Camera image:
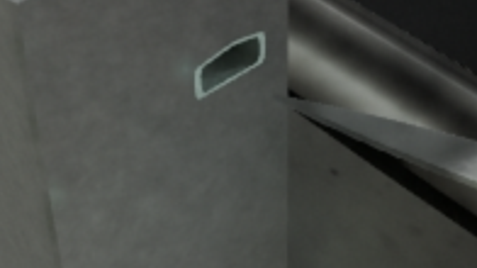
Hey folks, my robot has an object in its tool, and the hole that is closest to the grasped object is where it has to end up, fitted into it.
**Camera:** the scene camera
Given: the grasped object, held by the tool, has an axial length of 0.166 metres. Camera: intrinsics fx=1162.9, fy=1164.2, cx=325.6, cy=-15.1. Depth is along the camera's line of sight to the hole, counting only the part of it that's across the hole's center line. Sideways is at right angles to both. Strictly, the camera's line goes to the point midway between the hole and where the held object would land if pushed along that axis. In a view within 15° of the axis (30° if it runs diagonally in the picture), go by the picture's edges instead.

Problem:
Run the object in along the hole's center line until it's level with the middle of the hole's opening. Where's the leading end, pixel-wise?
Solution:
(229, 64)

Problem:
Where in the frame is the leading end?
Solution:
(273, 97)

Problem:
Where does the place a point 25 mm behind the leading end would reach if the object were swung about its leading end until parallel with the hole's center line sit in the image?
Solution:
(437, 219)

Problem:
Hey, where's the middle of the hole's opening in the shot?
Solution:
(230, 62)

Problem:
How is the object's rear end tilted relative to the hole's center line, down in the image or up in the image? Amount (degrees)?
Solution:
Up, 13 degrees

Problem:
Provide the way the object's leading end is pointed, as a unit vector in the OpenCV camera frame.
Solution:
[-0.67, -0.12, 0.73]

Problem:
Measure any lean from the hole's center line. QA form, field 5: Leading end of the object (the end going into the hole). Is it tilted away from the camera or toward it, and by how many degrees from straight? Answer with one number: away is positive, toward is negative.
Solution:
16°

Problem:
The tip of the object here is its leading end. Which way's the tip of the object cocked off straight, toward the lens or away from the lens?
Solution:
Away

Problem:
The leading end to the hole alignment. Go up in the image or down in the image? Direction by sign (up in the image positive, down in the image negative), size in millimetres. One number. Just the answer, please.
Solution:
0
